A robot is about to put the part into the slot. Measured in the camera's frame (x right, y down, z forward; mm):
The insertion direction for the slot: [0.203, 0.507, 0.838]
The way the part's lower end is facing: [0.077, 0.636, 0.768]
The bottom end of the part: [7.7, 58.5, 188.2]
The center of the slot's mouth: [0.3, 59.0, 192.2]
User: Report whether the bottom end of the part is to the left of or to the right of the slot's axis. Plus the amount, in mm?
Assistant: right, 8.0 mm

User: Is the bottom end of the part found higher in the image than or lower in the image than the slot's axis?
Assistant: lower

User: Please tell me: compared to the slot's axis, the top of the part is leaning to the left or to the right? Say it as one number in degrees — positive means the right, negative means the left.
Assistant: 7

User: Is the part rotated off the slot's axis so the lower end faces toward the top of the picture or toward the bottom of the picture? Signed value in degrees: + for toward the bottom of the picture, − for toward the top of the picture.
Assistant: 8
